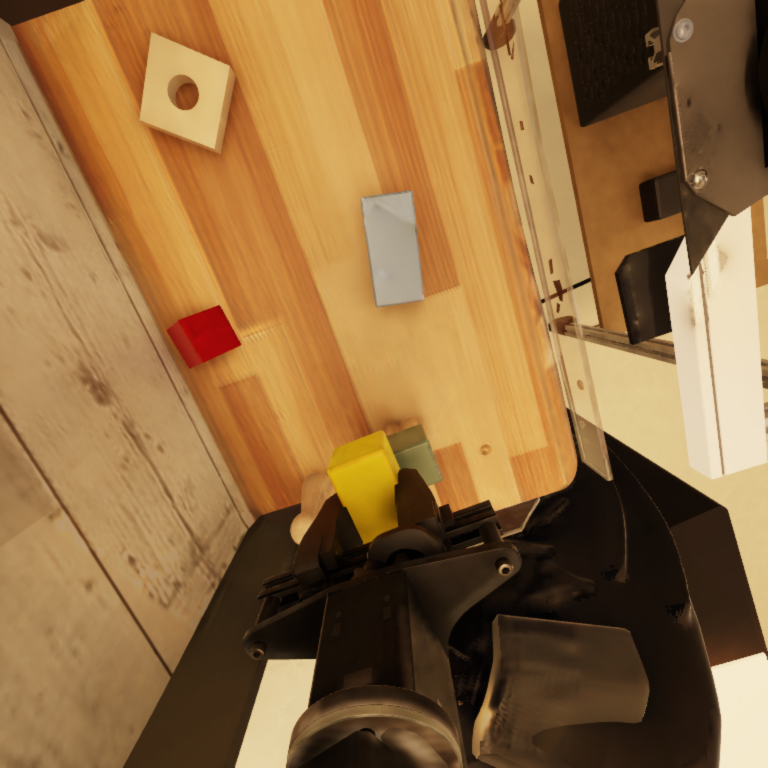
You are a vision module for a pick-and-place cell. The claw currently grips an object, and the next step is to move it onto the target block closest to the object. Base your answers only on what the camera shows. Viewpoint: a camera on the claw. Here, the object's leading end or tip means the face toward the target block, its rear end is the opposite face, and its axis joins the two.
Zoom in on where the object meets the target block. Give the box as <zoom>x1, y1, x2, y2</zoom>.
<zoom>280, 390, 500, 610</zoom>
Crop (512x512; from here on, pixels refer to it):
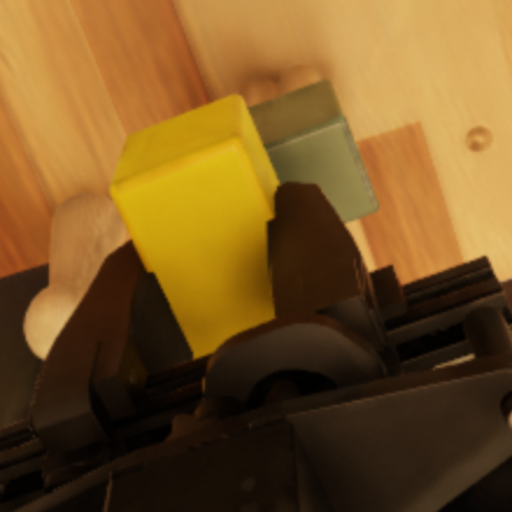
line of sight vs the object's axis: 27°
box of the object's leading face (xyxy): [124, 89, 335, 351]
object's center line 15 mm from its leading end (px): [231, 257]
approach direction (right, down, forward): [-0.03, -0.25, 0.97]
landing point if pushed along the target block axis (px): [231, 194]
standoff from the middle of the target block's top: 14.9 mm
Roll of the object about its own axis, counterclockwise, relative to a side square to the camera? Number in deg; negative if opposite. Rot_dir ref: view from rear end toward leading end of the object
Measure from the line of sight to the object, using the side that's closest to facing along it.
24
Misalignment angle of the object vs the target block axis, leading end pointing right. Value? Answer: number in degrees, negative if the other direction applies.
1
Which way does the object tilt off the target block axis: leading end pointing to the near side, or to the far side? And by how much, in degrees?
3° to the far side
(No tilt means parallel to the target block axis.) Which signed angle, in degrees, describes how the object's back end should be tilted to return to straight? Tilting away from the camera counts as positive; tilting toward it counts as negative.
+3°
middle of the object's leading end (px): [232, 224]
